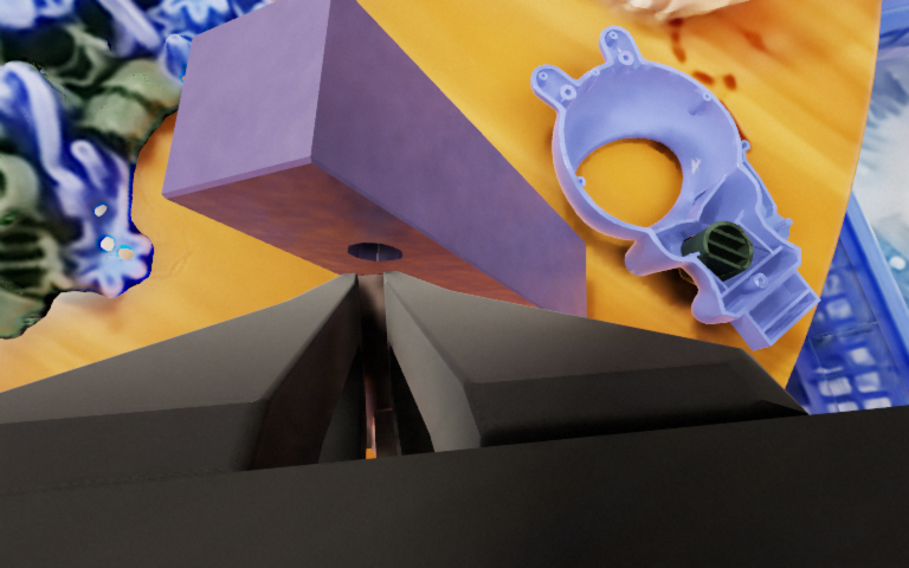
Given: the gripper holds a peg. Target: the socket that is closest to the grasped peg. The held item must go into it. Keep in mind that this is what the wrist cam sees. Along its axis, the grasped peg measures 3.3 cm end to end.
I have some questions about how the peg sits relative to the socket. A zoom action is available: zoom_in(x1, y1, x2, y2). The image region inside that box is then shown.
zoom_in(200, 230, 470, 500)
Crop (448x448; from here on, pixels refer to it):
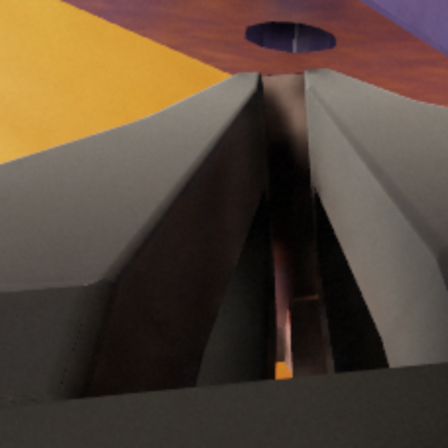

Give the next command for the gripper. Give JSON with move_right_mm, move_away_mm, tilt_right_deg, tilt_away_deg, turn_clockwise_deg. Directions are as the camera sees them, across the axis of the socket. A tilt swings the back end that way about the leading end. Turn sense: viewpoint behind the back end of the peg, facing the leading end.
{"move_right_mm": 0.3, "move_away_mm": 0.1, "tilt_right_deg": -9, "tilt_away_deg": -18, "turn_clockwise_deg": 0}
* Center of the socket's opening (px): (290, 38)
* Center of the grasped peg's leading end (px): (283, 74)
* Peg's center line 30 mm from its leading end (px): (300, 349)
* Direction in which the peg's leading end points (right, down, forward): [-0.06, -1.00, -0.04]
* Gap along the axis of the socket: 4 mm
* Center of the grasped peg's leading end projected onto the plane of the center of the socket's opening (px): (287, 37)
